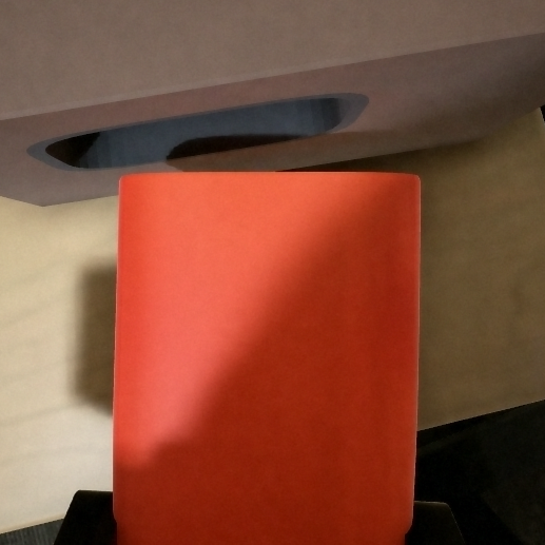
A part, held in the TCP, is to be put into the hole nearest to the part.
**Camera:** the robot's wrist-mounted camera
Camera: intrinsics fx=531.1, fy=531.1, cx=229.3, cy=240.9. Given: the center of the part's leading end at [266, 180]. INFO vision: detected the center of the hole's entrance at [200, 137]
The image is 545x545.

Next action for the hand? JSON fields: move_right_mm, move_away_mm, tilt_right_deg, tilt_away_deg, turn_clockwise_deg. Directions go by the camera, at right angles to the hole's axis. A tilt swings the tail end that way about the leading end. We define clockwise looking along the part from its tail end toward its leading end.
{"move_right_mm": -8.6, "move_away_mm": 2.0, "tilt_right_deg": 9, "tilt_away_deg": -1, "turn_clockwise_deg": 0}
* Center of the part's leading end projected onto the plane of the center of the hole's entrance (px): [258, 125]
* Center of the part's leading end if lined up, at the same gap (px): [207, 191]
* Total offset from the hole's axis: 8.9 mm
